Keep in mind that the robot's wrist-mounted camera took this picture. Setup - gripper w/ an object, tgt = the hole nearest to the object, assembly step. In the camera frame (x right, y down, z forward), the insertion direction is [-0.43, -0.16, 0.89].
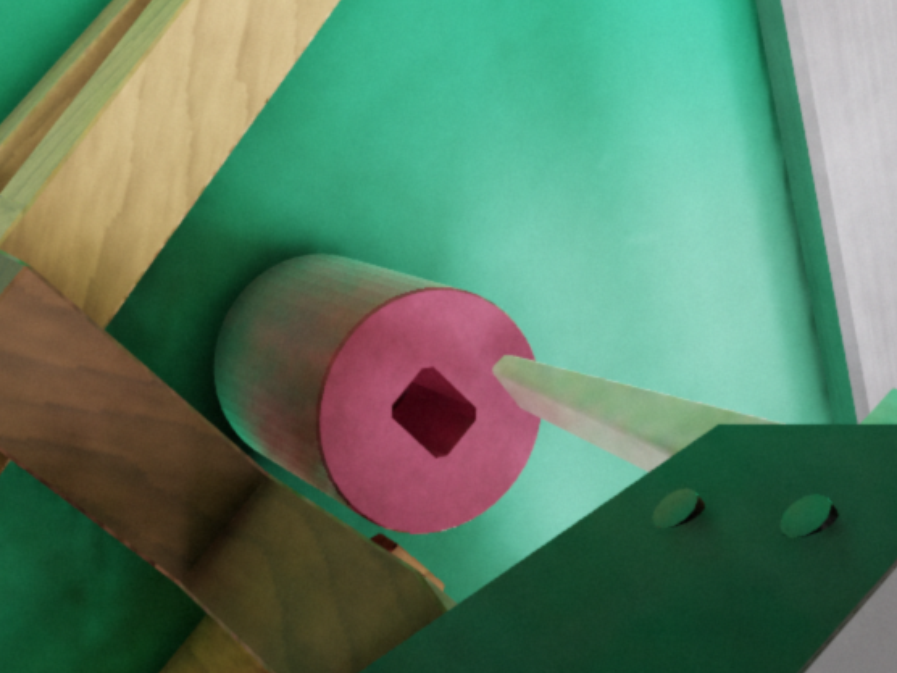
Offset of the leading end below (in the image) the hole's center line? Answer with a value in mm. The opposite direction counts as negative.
-6.9
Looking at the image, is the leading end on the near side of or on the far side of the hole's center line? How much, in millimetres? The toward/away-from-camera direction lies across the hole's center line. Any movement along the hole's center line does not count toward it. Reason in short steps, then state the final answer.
Leading end at (512, 380), hole at (434, 412)
Gap along the axis ≈ 5.7 mm
Pushed straight in, it lands at (489, 372)
Its miss has a component of 36.5 px to the far side
Scale that way ≈ 7.39 px/mm
Offset = 36.5 / 7.39 = 4.9 mm
So: far side, 4.9 mm
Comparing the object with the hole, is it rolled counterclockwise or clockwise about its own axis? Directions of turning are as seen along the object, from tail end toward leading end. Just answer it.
clockwise
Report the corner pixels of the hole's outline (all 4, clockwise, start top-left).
(427, 361), (481, 413), (441, 463), (386, 412)
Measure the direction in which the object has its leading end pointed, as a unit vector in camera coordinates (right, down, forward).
[-0.43, -0.16, 0.89]
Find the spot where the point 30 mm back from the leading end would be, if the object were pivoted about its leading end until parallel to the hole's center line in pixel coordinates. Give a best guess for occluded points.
(657, 433)
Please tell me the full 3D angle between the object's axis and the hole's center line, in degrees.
0°
